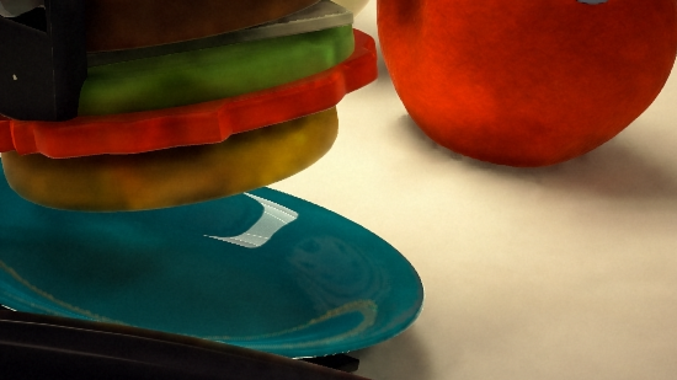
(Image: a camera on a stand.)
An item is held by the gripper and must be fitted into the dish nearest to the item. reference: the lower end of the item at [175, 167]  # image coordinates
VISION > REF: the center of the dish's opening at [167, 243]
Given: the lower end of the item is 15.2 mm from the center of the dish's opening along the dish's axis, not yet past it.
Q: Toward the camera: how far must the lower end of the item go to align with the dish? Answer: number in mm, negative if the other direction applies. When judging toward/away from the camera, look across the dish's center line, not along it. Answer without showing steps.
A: -1
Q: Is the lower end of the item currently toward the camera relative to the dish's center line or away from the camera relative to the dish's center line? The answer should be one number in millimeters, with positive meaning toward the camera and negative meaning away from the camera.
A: 1
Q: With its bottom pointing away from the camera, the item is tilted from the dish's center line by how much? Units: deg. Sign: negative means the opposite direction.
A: -1
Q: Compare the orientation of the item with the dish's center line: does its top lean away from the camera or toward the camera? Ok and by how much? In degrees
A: Away, 1°
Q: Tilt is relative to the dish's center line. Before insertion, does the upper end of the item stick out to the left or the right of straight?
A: left
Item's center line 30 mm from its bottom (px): [150, 9]
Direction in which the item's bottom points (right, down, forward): [0.13, 0.95, 0.30]
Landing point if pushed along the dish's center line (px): [162, 244]
